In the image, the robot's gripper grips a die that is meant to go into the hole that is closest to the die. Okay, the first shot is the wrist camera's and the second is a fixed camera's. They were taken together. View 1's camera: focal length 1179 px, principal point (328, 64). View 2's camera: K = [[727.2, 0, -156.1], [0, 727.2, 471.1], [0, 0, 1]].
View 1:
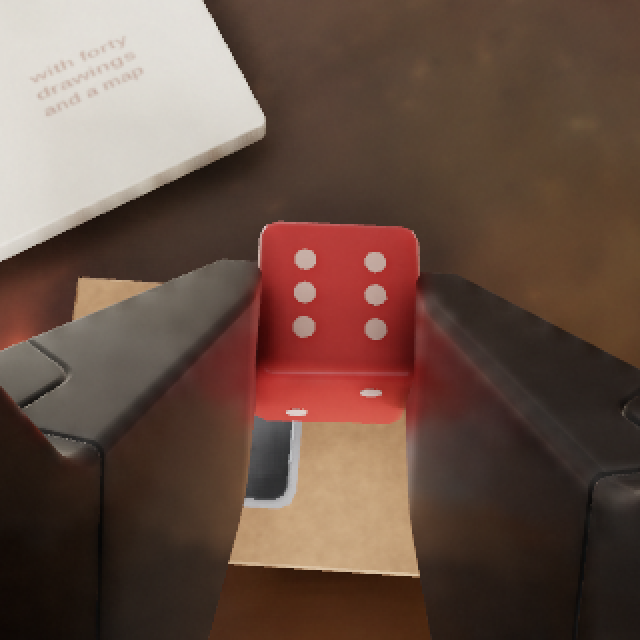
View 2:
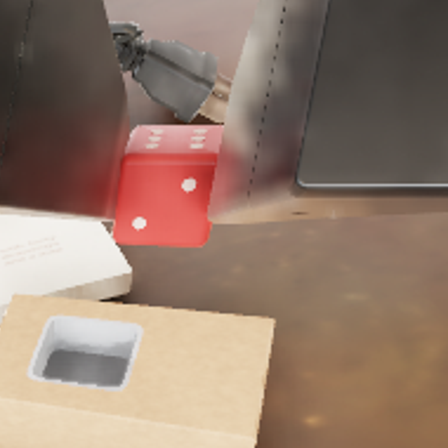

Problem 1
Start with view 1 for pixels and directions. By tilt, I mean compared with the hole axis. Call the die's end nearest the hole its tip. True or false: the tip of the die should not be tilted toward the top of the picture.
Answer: False
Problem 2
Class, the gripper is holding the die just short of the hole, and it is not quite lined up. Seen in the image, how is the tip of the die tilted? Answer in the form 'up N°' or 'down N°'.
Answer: down 10.9°
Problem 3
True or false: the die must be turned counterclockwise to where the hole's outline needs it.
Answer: False
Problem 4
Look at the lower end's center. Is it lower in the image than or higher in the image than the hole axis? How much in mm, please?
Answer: Higher, 3.6 mm
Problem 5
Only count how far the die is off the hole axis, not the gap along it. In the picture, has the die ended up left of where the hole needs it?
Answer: No
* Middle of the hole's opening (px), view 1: (220, 417)
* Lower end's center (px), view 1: (328, 351)
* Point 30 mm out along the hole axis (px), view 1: (213, 382)
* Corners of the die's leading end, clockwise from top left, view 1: (257, 278), (400, 284), (403, 429), (250, 423)
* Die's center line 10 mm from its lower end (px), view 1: (336, 311)
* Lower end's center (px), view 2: (162, 229)
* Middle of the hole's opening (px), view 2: (85, 351)
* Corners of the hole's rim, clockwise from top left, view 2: (52, 317), (139, 326), (121, 389), (29, 376)
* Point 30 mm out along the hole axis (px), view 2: (91, 213)
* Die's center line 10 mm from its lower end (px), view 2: (171, 166)
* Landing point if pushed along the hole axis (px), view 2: (146, 342)
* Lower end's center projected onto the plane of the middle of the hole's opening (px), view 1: (314, 385)
